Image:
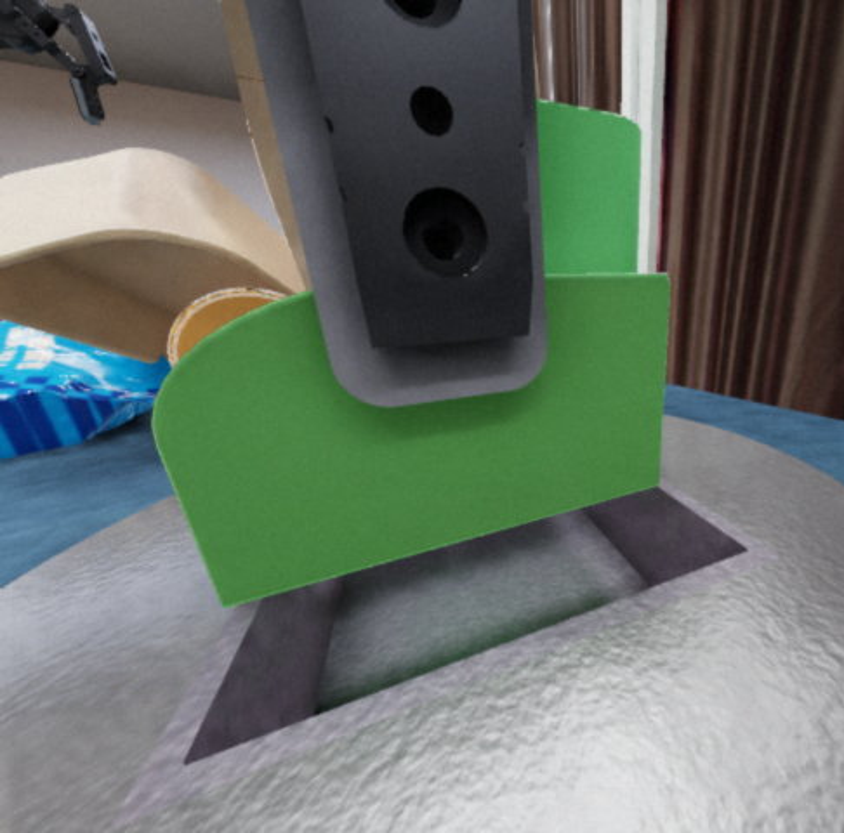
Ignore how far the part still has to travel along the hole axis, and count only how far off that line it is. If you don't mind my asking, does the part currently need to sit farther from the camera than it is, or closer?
closer
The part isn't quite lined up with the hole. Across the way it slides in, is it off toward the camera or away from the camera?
away
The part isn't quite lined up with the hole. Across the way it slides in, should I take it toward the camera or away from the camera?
toward
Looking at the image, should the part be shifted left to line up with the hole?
No
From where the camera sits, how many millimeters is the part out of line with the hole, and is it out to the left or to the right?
4.8 mm, to the left
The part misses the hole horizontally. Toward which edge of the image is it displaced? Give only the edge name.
left
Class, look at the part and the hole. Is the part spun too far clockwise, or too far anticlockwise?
anticlockwise
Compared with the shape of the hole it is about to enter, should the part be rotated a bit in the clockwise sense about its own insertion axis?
Yes
